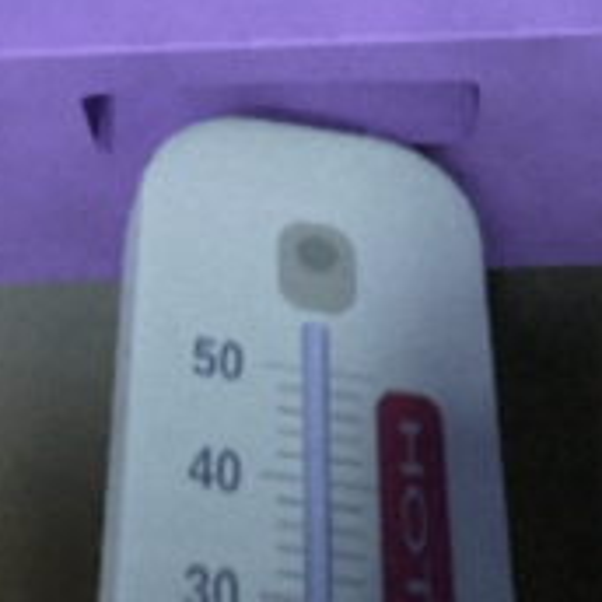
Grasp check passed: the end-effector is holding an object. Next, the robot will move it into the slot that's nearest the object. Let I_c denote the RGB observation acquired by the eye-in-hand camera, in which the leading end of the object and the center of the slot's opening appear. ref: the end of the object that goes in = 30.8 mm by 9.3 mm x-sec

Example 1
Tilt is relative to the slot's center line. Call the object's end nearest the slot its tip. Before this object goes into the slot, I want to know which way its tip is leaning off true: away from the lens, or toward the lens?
Away from the lens

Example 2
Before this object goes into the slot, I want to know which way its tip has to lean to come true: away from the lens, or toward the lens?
Toward the lens

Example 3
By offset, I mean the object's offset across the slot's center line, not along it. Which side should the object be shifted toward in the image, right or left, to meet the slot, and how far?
Left, 1.9 mm

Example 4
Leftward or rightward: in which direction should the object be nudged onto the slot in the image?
Leftward

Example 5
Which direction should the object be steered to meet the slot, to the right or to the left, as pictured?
It should be steered to the left.

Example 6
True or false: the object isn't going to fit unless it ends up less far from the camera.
True

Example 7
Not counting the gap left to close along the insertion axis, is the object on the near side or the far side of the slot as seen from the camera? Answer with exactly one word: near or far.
far

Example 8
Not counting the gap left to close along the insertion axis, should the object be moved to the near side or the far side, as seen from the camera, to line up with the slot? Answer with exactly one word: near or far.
near

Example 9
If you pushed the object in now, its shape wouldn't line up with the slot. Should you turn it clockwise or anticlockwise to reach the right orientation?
Turn it anticlockwise.
